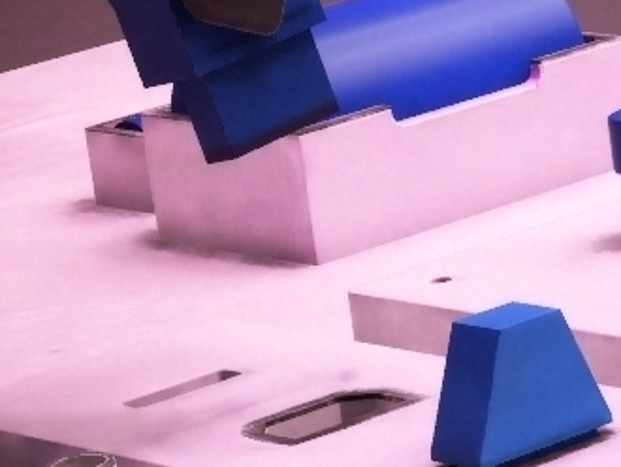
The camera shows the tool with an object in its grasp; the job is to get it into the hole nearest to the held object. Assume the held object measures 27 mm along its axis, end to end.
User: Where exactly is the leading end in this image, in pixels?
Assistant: (267, 138)
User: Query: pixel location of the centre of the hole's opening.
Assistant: (327, 414)
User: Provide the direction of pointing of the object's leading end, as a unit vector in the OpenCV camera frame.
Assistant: [0.33, 0.92, 0.20]
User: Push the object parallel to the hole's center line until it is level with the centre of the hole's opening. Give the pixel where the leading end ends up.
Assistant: (306, 415)
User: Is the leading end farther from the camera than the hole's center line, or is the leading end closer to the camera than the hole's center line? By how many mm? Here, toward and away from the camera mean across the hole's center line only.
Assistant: 0.9 mm farther
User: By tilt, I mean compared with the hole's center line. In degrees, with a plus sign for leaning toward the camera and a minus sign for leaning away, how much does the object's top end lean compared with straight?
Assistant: -5°
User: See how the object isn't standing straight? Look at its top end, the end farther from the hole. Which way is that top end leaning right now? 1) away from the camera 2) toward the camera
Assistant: 1
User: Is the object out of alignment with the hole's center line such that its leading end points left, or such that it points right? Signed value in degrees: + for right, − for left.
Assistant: 12
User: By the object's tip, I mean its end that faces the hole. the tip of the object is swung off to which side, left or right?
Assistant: right
